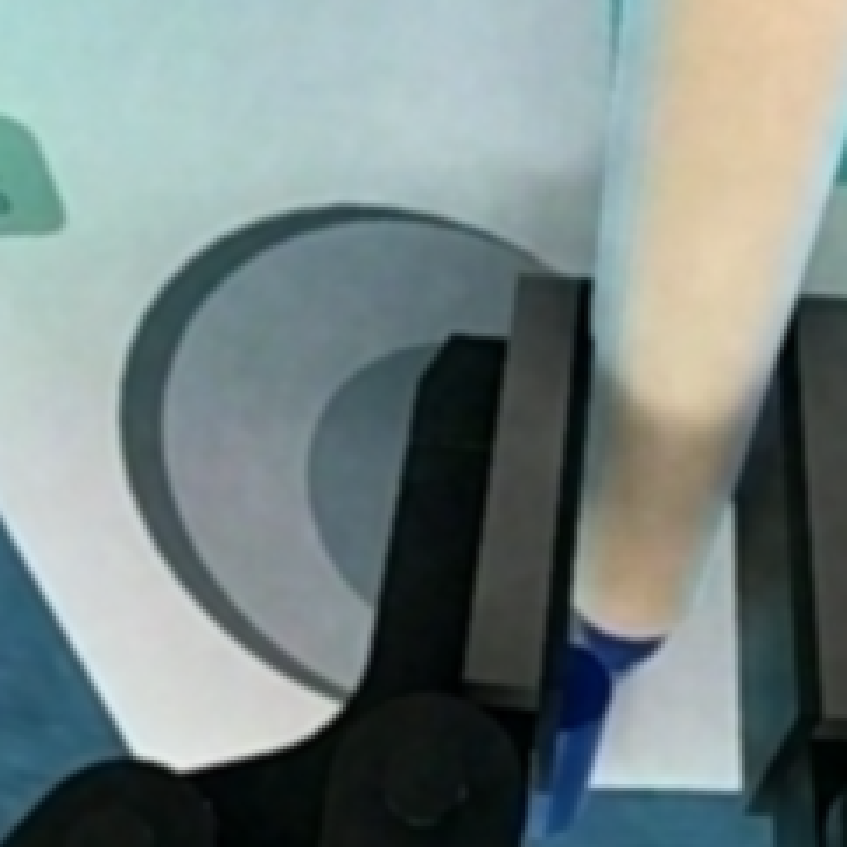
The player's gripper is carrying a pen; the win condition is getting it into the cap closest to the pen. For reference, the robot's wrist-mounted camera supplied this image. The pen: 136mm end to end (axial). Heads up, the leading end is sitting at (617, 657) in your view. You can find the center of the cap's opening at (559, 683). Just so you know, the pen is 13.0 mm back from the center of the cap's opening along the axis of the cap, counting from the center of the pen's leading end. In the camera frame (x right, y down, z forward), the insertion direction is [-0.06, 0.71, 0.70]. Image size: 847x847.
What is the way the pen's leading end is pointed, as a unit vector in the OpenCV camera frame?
[0.00, 0.55, 0.83]
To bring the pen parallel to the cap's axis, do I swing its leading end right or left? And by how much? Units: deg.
1 degree left
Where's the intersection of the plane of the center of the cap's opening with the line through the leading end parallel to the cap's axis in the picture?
(604, 714)
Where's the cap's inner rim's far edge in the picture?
(568, 643)
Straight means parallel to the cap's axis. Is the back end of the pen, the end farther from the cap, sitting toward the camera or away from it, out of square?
Toward the camera
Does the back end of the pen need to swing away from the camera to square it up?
Yes
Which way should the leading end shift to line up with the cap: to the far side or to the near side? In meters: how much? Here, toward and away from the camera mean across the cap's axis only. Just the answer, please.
0.003 m to the far side
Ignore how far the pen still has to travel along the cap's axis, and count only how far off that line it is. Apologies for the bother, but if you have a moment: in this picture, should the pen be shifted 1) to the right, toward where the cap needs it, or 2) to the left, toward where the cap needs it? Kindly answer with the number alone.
2
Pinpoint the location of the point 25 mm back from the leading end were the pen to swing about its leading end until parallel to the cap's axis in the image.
(646, 524)
